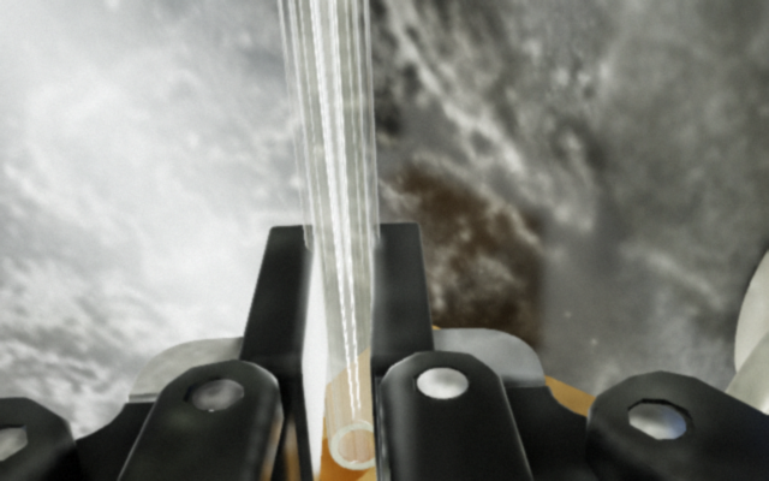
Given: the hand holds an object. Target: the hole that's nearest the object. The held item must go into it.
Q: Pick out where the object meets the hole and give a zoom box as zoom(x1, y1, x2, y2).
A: zoom(290, 251, 520, 481)
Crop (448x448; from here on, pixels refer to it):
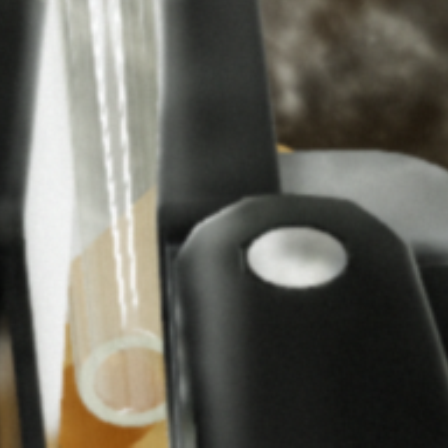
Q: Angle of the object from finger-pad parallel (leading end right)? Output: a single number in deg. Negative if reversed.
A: 0
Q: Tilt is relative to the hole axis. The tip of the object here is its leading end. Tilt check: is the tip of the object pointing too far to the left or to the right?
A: left
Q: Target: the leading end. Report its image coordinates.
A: x=135, y=380
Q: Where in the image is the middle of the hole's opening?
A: x=102, y=402
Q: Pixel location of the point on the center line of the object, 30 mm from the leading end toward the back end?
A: x=114, y=121
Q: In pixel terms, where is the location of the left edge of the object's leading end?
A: x=77, y=391
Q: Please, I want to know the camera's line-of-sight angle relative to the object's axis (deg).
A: 40°
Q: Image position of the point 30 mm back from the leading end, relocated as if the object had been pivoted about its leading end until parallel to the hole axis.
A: x=81, y=125
